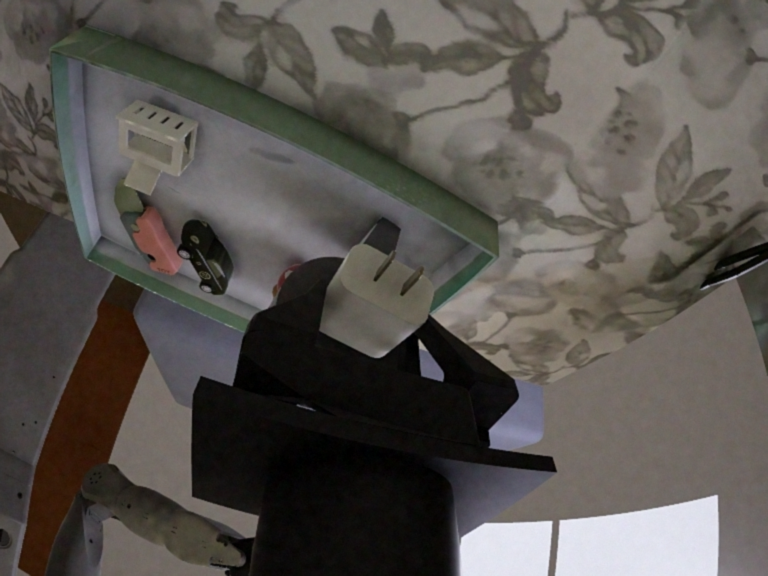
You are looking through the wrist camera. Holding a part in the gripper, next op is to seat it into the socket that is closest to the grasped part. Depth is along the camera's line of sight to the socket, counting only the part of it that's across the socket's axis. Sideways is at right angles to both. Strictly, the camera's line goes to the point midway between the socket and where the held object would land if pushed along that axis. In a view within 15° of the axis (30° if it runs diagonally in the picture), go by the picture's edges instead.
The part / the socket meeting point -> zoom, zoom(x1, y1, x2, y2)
zoom(270, 210, 460, 400)
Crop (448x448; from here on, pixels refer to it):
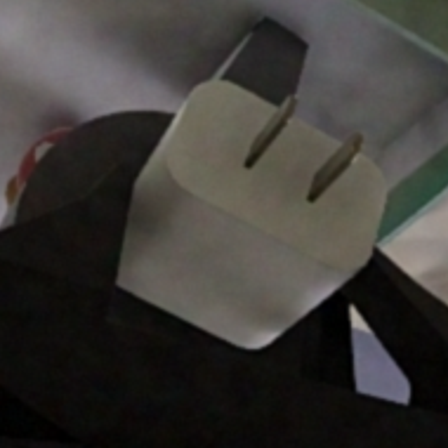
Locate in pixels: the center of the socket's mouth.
[182, 259]
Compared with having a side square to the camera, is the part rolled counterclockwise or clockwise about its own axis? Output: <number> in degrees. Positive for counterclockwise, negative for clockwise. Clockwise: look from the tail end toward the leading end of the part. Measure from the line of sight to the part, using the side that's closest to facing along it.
17
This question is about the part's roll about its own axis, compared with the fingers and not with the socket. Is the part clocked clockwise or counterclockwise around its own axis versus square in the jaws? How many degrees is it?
Clockwise, 9°
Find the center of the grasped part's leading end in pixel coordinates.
[198, 267]
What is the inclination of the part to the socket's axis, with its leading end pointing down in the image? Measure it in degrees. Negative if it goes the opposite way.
4
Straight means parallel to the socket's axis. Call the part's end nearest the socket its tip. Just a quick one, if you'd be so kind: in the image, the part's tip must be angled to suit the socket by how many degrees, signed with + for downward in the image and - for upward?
-4°
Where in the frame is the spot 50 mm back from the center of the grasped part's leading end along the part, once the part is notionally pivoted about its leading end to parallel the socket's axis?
[325, 159]
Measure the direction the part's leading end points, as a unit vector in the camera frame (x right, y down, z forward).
[-0.41, 0.47, 0.78]
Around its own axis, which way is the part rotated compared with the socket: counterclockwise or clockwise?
Counterclockwise
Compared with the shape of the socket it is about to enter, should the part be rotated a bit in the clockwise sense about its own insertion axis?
Yes
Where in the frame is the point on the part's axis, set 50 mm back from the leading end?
[302, 150]
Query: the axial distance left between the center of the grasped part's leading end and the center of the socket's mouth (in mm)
6 mm
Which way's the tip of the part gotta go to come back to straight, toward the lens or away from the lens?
Toward
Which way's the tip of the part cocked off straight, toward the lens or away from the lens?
Away
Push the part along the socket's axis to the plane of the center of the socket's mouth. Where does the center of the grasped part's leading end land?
[187, 277]
